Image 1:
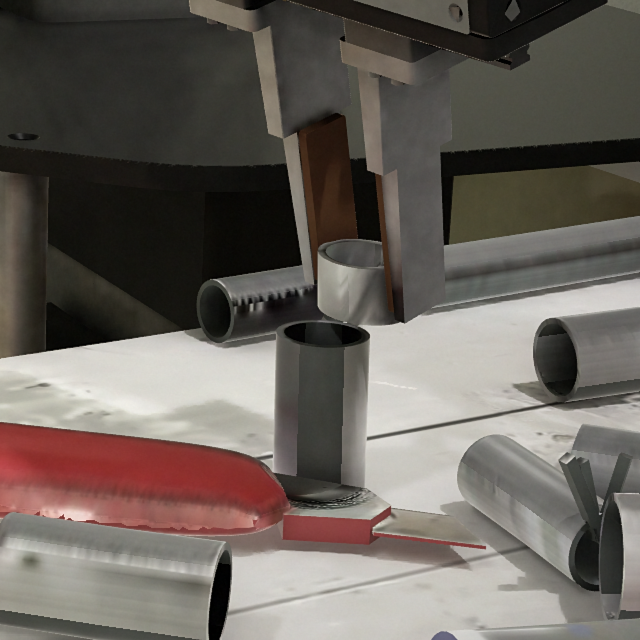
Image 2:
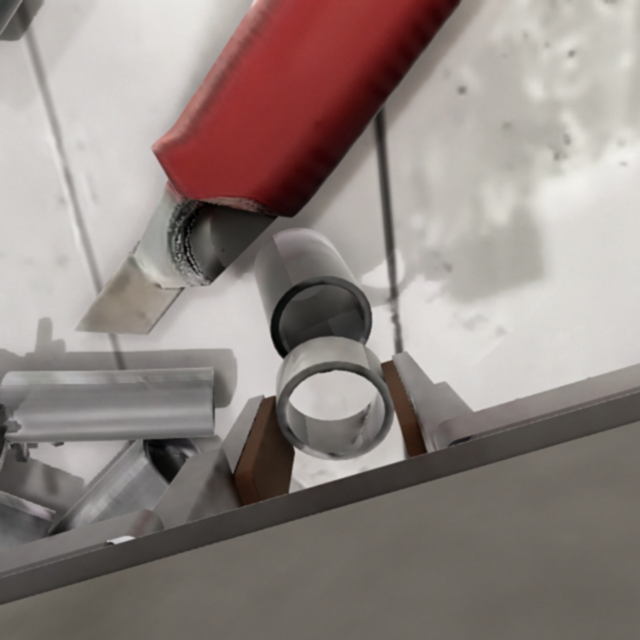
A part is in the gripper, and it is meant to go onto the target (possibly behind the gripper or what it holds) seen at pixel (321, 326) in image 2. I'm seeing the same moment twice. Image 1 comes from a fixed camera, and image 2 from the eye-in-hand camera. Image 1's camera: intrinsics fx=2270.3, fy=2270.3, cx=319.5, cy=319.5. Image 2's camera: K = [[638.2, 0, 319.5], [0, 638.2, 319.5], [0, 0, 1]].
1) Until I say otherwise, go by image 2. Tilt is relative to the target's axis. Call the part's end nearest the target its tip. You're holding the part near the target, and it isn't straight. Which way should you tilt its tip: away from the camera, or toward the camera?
toward
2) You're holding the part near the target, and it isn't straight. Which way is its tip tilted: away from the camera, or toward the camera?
away
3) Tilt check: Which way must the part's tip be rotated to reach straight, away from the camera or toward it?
The tip must be rotated 3.9° toward the camera.
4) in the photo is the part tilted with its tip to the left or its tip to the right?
right
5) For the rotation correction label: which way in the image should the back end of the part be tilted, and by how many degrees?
Right, 3.4°
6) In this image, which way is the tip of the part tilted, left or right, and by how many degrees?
Right, 3.4 degrees
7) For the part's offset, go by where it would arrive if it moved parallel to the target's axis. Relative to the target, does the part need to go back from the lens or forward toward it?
Forward toward the lens, 12.9 mm.
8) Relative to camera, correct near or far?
Near
